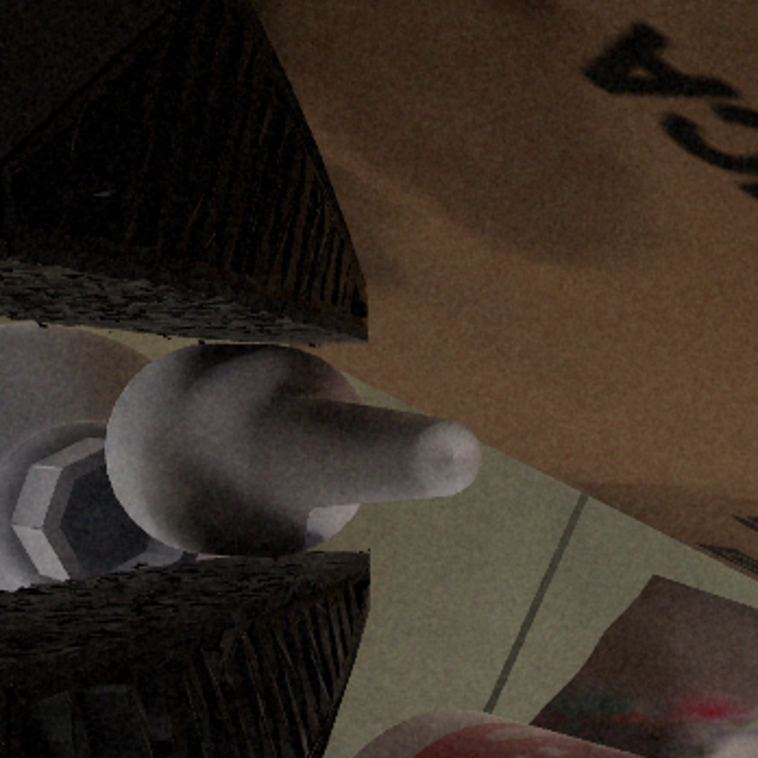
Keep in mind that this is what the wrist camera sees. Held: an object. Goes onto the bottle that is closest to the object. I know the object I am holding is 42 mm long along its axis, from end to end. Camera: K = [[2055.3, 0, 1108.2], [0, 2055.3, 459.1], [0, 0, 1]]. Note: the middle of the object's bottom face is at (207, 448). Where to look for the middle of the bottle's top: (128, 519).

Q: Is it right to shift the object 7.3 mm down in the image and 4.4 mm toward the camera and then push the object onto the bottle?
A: No. Swing the object's back end 7° toward the camera, pivoting on its leading end. Then make that move, and slide it straight on.
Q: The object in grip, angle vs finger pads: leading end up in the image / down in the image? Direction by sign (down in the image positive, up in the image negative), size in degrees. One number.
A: 0
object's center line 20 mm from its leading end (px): (314, 452)
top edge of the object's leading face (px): (221, 344)
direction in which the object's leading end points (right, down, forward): [-0.75, -0.02, 0.66]
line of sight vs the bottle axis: 16°
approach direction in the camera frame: [-0.65, -0.03, 0.76]
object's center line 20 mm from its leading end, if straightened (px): (283, 453)
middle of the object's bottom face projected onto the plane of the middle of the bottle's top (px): (188, 447)
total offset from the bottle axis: 8.5 mm
